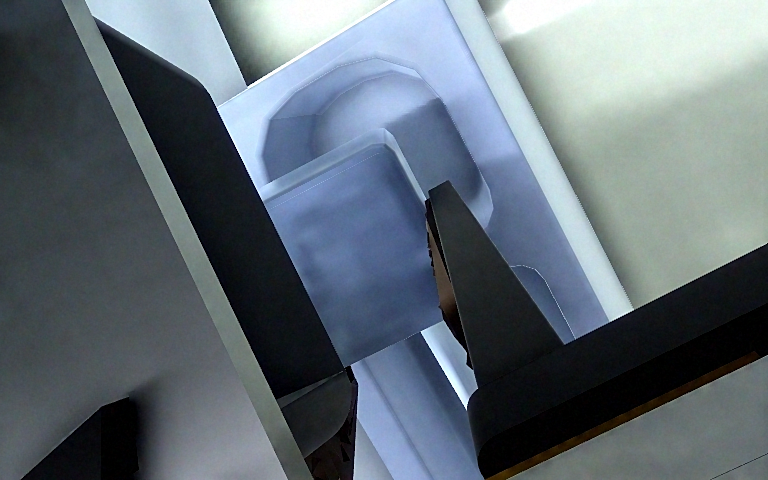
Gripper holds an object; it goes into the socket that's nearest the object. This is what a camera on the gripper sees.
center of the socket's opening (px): (372, 183)
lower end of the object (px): (359, 232)
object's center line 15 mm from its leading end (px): (357, 259)
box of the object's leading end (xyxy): [250, 121, 464, 334]
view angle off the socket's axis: 18 degrees
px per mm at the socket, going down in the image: 5.2
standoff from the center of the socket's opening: 6 mm
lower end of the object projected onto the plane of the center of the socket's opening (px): (367, 223)

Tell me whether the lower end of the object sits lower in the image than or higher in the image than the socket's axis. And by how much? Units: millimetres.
lower, 8 mm

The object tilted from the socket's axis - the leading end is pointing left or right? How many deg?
left, 12 degrees

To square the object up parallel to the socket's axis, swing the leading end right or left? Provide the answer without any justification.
right

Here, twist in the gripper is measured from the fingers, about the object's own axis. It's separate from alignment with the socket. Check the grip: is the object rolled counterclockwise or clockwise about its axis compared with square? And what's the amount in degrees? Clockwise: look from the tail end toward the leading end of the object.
clockwise, 2 degrees
